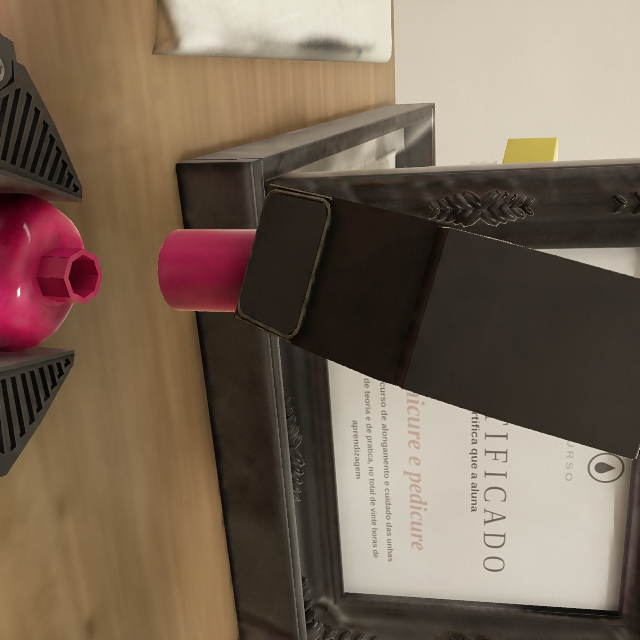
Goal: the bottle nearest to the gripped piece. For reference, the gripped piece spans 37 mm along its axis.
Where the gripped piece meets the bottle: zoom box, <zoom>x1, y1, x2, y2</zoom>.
<zoom>0, 130, 390, 520</zoom>
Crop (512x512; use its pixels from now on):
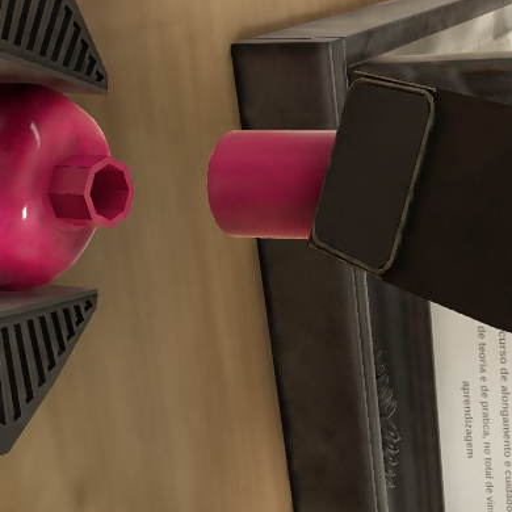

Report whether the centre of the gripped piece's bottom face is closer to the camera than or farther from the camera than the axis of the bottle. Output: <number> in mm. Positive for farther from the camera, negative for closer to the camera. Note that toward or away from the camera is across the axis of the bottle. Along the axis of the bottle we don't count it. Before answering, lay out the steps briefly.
Leading end at [232, 184], bottle at [110, 192]
Gap along the axis ≈ 31.1 mm
Pushed straight on, it lands at [87, 176]
Its miss has a component of 23.1 px closer to the camera
Scale that way ≈ 3.78 px/mm
Offset = 23.1 / 3.78 = 6.1 mm
Answer: -6.1

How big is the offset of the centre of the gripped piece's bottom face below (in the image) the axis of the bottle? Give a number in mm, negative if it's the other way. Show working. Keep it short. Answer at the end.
Leading end at [232, 184], bottle at [110, 192]
Gap along the axis ≈ 31.1 mm
Pushed straight on, it lands at [87, 176]
Its miss has a component of 14.3 px up in the image
Scale that way ≈ 5.41 px/mm
Offset = 14.3 / 5.41 = 2.6 mm
Answer: -2.6

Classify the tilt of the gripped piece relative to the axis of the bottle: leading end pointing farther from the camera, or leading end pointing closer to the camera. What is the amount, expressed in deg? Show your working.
Leading end at [232, 184]
10 mm back along its center line: [286, 184]
If it were straight, that would be at [283, 186]
The difference has a component of 2.5 px farther from the camera
At about 3.11 px/mm, that's 2.5 / 3.11 = 0.8 mm
Its tail end leans asin(0.8 / 10) = 5° that way, so its leading end points closer to the camera
Answer: closer, 5°

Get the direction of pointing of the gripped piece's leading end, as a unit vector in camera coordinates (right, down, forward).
[-0.95, -0.03, 0.30]
